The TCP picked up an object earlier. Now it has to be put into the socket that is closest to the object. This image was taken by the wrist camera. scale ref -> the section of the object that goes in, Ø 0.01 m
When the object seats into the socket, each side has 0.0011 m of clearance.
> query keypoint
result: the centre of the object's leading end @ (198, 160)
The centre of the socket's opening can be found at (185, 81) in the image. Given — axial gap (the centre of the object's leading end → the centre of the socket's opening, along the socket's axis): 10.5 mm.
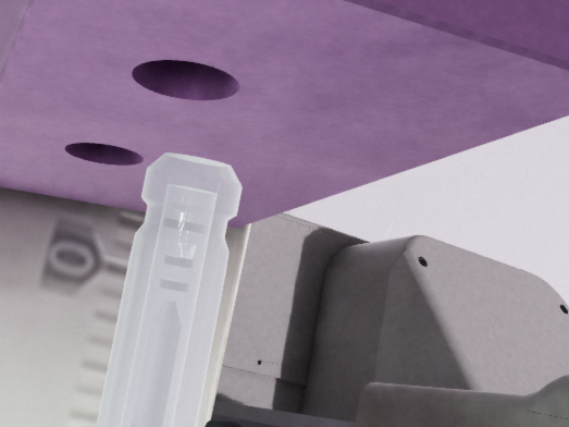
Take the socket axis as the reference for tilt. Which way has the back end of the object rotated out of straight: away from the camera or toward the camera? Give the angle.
Away from the camera, 10°
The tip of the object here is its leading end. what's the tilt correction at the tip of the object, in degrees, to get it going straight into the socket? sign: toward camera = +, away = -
-10°
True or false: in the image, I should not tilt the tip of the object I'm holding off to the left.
False
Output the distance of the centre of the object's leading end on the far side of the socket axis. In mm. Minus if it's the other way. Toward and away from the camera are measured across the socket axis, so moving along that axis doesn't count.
-6
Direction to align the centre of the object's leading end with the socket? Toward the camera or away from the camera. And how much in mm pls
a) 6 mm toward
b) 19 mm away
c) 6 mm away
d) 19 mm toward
c
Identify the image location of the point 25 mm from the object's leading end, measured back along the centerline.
(151, 400)
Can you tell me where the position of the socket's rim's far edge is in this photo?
(184, 99)
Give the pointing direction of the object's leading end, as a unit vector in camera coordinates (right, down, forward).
[0.19, -0.98, 0.05]
